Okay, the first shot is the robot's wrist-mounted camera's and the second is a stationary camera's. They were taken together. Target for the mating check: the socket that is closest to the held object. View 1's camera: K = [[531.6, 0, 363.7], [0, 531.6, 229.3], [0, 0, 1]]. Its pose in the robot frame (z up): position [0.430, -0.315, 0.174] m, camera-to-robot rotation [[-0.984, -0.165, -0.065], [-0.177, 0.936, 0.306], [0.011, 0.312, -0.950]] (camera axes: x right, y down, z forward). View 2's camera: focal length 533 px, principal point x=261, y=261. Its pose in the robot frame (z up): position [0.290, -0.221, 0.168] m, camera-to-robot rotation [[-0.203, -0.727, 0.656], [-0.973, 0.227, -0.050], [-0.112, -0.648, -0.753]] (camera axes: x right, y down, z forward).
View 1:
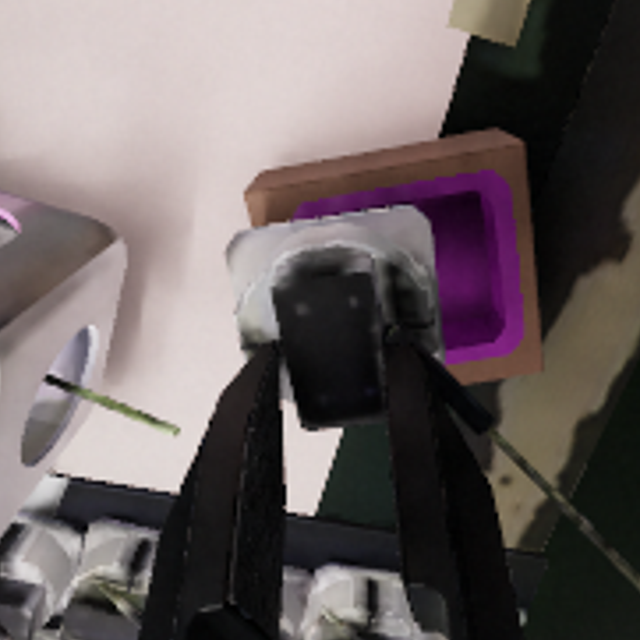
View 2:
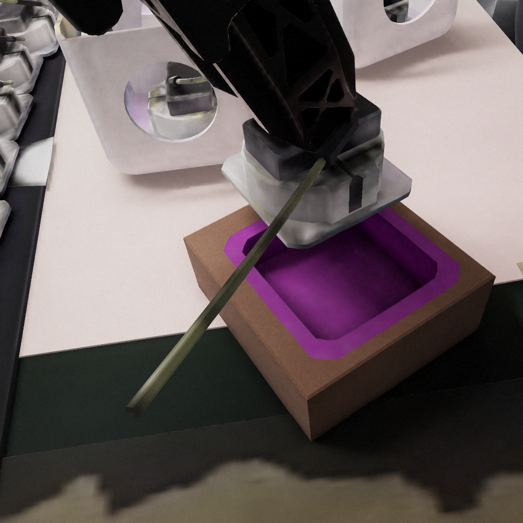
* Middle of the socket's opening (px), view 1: x=411, y=282
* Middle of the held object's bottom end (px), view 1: x=339, y=302
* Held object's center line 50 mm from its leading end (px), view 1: x=330, y=429
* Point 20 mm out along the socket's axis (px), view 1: x=418, y=314
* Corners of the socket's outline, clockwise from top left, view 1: x=305, y=219, x=491, y=186, x=508, y=340, x=338, y=368
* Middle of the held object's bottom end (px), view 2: x=313, y=181
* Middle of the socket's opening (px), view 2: x=336, y=257
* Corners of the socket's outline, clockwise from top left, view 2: x=235, y=244, x=345, y=186, x=447, y=271, x=324, y=348
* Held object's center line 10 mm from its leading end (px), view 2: x=312, y=158
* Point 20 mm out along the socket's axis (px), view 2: x=335, y=215
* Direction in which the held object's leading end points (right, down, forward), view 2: [0.10, 0.65, 0.75]
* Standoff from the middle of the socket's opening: 17.3 mm
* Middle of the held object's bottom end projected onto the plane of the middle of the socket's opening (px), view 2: x=315, y=217
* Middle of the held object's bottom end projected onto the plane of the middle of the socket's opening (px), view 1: x=341, y=276
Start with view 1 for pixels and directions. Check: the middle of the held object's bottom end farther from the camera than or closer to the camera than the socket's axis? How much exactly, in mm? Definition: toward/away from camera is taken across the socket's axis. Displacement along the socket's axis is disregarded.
Closer, 3.6 mm
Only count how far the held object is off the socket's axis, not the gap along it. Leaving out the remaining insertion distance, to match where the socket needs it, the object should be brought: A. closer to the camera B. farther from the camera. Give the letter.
B
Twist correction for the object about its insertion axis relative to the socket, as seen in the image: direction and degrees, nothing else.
counterclockwise 2°
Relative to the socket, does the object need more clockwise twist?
No.
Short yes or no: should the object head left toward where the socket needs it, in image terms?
No
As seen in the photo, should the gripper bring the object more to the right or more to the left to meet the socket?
It should bring it more to the right.
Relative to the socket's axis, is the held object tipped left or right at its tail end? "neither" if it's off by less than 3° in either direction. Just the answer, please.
neither
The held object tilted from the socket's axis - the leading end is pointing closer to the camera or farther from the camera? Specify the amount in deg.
Farther, 1°
